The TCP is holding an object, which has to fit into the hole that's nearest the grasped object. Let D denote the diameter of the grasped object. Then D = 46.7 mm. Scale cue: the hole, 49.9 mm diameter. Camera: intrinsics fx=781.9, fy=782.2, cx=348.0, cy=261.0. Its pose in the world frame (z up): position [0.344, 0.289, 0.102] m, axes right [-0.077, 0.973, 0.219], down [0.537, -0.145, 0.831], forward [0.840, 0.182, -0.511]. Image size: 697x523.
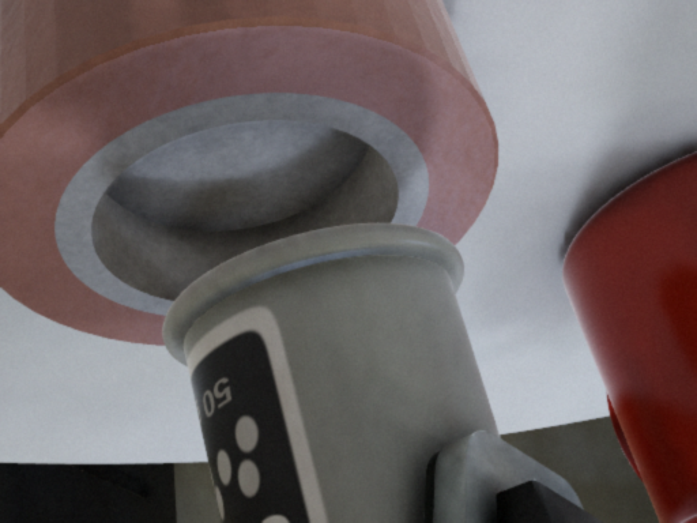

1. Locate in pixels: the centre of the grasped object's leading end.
(313, 295)
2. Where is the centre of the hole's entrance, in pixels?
(251, 226)
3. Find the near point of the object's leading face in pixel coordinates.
(304, 225)
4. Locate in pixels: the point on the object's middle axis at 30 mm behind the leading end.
(364, 488)
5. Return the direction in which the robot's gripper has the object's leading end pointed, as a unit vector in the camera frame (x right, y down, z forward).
[-0.26, -0.87, 0.41]
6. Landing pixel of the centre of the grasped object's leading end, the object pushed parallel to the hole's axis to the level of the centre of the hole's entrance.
(295, 216)
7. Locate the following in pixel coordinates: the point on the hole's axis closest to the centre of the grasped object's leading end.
(266, 306)
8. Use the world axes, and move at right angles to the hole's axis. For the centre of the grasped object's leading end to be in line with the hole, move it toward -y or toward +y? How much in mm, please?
-y, 7.4 mm
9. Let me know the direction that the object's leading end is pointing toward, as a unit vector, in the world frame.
[-0.10, -0.05, -0.99]
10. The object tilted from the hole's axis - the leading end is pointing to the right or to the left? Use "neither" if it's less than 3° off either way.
neither
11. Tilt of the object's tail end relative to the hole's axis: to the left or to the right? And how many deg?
Right, 2°
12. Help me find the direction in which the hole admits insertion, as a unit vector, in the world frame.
[0.00, 0.00, -1.00]
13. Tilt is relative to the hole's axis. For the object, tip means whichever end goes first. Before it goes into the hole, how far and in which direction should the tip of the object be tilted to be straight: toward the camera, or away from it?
6° away from the camera
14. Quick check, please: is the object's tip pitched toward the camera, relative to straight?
Yes
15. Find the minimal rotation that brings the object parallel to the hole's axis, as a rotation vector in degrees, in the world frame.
[3, -6, 0]
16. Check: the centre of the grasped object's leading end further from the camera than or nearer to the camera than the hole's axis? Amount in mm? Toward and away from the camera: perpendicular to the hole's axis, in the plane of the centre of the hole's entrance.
Nearer, 0.2 mm
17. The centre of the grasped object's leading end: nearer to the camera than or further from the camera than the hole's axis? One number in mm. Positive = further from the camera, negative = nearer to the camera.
-0.2
